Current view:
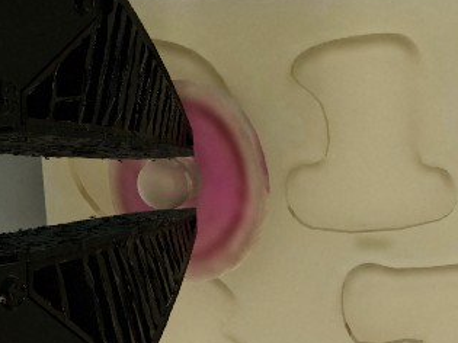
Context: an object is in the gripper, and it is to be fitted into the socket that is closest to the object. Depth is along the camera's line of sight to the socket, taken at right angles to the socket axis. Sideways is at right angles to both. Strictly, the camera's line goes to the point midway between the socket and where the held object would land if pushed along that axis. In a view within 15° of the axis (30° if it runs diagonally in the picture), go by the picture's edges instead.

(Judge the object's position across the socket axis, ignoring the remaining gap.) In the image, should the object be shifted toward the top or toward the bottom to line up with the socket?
Toward the top
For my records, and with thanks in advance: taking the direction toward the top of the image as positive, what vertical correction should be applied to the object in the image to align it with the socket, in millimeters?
+11.6 mm
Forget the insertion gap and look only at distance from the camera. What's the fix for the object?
Move it away from the camera.
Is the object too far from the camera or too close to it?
Too close to the camera, by 6.8 mm.
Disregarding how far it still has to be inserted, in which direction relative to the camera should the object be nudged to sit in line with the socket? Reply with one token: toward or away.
away
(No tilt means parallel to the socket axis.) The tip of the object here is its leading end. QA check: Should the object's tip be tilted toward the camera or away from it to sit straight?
The tip should be tilted 18.1° away from the camera.
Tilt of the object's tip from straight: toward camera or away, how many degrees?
Toward, 18.1°
